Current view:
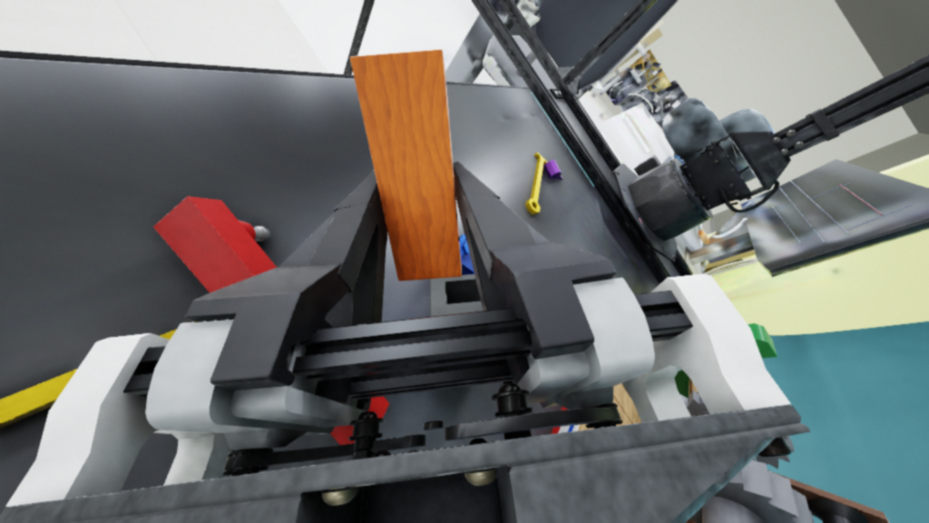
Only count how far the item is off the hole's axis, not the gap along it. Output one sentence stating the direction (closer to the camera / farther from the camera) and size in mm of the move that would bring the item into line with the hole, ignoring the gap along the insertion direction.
Move it 16.3 mm farther from the camera.
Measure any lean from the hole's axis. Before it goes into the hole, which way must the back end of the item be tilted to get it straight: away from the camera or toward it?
The back end must be tilted 21° toward the camera.
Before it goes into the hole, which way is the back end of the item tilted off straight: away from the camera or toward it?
The back end is tilted 21° away from the camera.
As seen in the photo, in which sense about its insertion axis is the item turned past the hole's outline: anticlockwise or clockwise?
clockwise
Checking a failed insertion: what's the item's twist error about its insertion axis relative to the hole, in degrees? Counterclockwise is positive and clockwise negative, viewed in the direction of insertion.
-3°
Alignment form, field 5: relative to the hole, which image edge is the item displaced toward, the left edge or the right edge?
Left edge
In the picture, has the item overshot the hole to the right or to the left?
It has overshot to the left.
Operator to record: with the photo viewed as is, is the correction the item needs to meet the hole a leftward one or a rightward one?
Rightward
